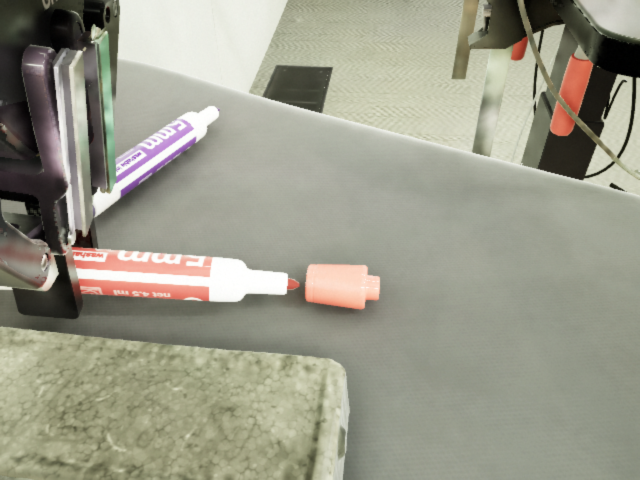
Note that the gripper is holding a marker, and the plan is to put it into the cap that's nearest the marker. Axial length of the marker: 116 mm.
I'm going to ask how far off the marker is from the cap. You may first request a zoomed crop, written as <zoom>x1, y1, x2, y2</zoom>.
<zoom>230, 230, 340, 340</zoom>
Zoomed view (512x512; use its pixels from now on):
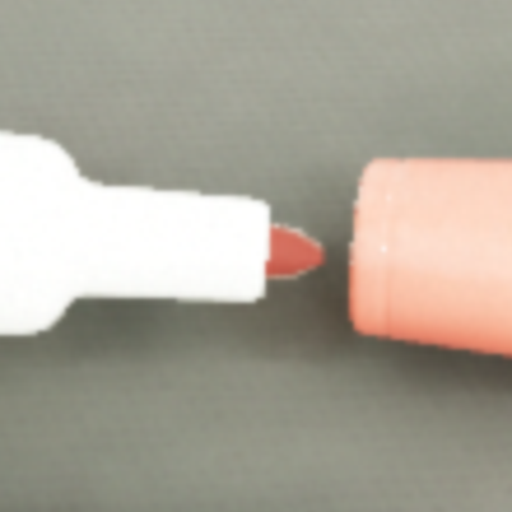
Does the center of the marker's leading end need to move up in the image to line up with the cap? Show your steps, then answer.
Leading end at [321, 254], cap at [362, 245]
Gap along the axis ≈ 2.7 mm
Pushed straight in, it lands at [352, 257]
Its miss has a component of 12.1 px down in the image
Scale that way ≈ 11.35 px/mm
Offset = 12.1 / 11.35 = 1.1 mm
So: yes
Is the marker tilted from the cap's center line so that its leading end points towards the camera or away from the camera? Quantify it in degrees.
away, 12°
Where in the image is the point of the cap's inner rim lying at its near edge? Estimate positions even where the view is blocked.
[353, 245]
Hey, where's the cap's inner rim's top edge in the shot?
[368, 170]
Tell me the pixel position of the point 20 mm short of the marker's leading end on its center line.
[90, 240]
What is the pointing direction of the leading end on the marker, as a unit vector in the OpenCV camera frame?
[0.99, 0.07, 0.12]
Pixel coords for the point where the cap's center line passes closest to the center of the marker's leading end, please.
[331, 243]
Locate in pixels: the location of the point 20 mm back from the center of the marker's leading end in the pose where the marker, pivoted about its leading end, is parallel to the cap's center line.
[96, 237]
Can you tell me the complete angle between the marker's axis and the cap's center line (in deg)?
12°
